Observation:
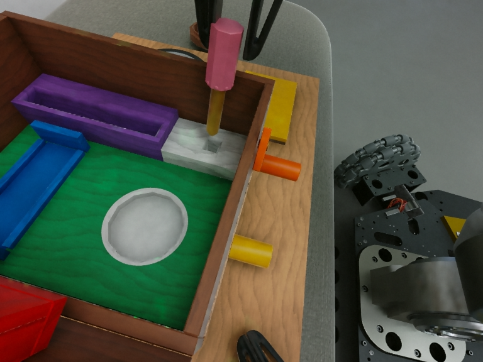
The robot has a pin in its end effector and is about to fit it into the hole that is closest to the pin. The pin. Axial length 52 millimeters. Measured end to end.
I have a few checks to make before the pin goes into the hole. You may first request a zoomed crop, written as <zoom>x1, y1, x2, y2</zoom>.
<zoom>170, 70, 270, 170</zoom>
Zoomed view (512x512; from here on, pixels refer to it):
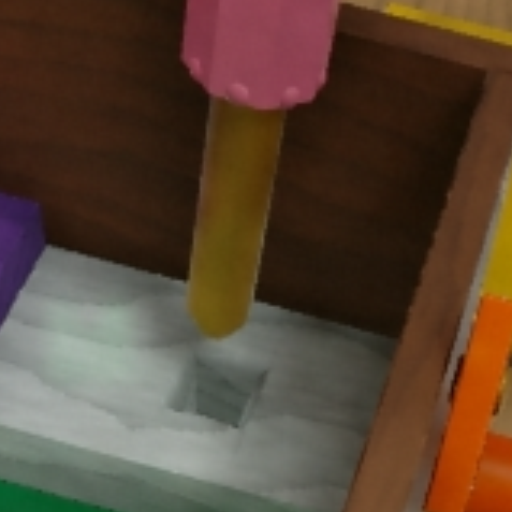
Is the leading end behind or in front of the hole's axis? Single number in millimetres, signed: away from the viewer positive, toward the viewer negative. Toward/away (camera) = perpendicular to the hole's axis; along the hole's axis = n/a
-0.3
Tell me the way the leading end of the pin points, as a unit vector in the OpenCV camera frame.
[-0.20, 0.58, 0.79]
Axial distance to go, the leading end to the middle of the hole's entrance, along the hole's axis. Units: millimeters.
8.9 mm
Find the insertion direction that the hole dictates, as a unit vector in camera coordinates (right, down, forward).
[-0.11, 0.52, 0.85]
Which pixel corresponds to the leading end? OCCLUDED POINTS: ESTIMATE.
[215, 329]
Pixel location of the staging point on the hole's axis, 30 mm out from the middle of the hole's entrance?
[219, 160]
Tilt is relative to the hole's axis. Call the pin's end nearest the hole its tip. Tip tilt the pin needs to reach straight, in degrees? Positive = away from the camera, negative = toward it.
+4.5°
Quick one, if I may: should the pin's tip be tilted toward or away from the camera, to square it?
Away
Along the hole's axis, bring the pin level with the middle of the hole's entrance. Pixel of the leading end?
[214, 387]
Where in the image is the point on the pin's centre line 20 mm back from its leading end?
[240, 162]
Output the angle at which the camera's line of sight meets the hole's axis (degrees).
39.5
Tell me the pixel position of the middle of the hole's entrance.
[216, 385]
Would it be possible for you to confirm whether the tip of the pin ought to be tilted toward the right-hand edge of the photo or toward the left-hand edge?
It ought to be tilted toward the right-hand edge.
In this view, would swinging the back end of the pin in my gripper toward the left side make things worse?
No
